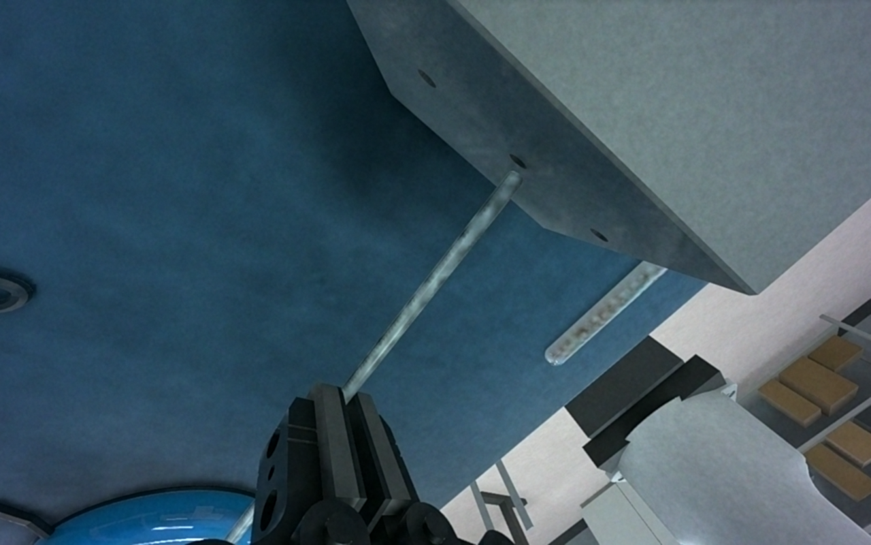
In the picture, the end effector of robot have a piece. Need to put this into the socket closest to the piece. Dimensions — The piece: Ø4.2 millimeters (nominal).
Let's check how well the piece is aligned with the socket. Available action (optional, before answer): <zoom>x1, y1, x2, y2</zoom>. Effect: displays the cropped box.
<zoom>420, 120, 590, 290</zoom>
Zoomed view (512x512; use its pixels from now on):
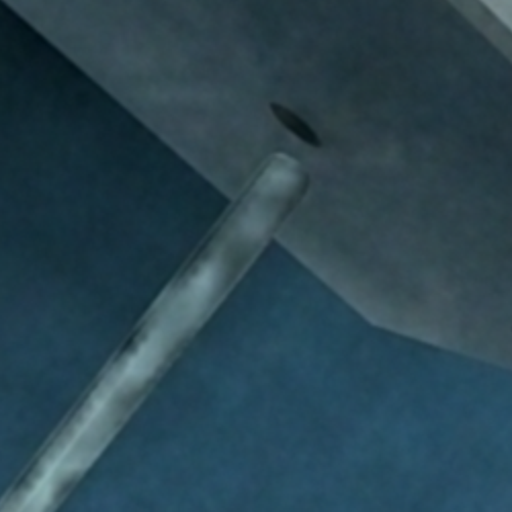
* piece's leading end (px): (296, 163)
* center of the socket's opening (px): (295, 125)
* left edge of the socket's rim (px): (269, 103)
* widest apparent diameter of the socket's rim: 68 px
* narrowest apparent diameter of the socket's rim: 17 px
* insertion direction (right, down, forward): [0.63, -0.75, -0.21]
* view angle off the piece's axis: 79°
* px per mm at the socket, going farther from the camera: 3.0
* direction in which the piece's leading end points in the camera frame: [0.60, -0.77, -0.21]
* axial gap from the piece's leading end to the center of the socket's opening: 3 mm
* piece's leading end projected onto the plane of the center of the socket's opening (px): (320, 135)

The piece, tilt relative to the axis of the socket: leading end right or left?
left

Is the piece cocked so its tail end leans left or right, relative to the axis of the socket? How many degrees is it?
right, 2°

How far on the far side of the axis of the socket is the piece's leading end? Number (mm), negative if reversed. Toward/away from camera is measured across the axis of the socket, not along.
-3

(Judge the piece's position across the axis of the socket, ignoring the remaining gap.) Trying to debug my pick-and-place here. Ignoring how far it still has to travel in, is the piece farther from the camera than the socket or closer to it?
Closer
